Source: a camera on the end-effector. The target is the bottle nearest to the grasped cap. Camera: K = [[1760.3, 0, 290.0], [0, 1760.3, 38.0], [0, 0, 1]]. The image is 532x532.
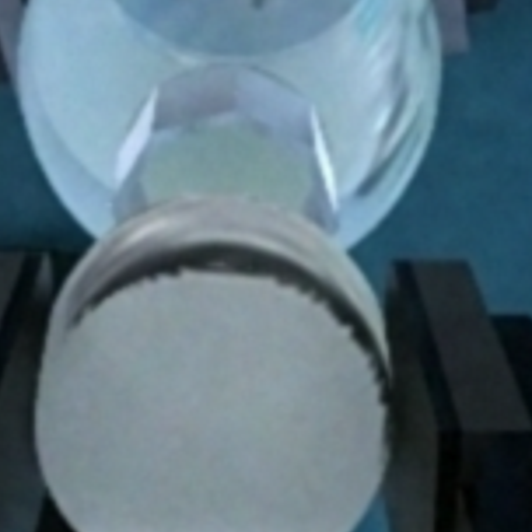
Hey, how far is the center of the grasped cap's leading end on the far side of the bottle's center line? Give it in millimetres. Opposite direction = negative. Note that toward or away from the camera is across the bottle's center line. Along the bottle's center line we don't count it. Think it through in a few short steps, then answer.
Leading end at (216, 344), bottle at (224, 217)
Gap along the axis ≈ 33.8 mm
Pushed straight on, it lands at (223, 195)
Its miss has a component of 21.3 px to the near side
Scale that way ≈ 8.21 px/mm
Offset = 21.3 / 8.21 = 2.6 mm
=> -2.6

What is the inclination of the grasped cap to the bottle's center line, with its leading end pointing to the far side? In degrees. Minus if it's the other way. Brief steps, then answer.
Leading end at (216, 344)
10 mm back along its center line: (215, 388)
If it were straight, that would be at (214, 399)
The difference has a component of 11.0 px to the near side
At about 10.06 px/mm, that's 11.0 / 10.06 = 1.1 mm
Its rear end leans asin(1.1 / 10) = 6° that way, so its leading end points to the far side
=> 6
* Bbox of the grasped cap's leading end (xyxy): [55, 190, 376, 491]
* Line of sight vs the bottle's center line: 25°
